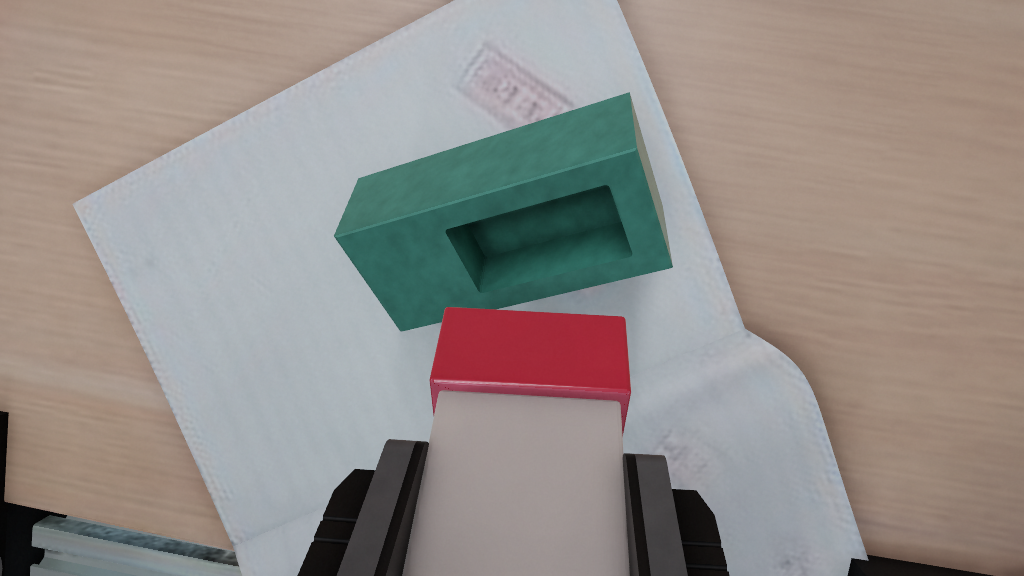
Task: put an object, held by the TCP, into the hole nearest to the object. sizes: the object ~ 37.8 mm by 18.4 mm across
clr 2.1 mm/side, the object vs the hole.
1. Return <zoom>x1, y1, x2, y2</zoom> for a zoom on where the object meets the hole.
<zoom>290, 46, 820, 576</zoom>
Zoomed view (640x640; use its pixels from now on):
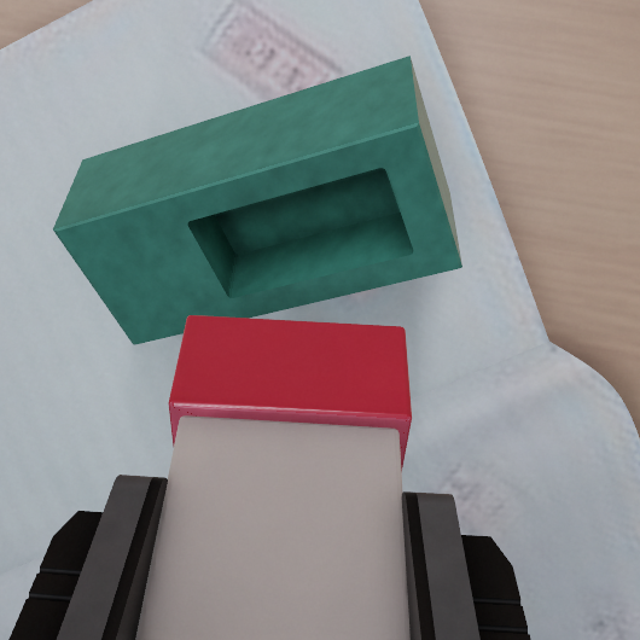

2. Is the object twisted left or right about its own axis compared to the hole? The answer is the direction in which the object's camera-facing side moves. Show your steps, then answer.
Across its leading end, its midline runs from [189, 350] to [399, 361]
Matched to the hole, that would run from [199, 376] to [396, 333]
So it's rolled about 22° right
Answer: Right

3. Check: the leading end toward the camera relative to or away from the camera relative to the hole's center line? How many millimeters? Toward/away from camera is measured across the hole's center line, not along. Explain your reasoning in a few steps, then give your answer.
Leading end at [294, 355], hole at [300, 238]
Gap along the axis ≈ 31.1 mm
Pushed straight in, it lands at [300, 246]
Its miss has a component of 8.8 px away from the camera
Scale that way ≈ 3.76 px/mm
Offset = 8.8 / 3.76 = 2.3 mm
Answer: Away, 2.3 mm

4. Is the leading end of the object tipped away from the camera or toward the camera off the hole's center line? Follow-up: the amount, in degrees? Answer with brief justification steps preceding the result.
If it were straight, the object would be seen about 47° from end-on
It's seen about 46° from end-on
Its rear end leans 47 - 46 = 1° toward the camera, so its leading end points away from the camera
Answer: Away, 1°
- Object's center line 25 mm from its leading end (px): [286, 469]
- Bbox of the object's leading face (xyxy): [186, 312, 405, 396]
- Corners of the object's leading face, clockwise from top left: [186, 312], [405, 324], [394, 396], [192, 384]
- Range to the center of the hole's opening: 16.8 cm
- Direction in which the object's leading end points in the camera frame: [0.07, -0.66, 0.75]
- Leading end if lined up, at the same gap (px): [294, 346]
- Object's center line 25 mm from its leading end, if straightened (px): [287, 471]
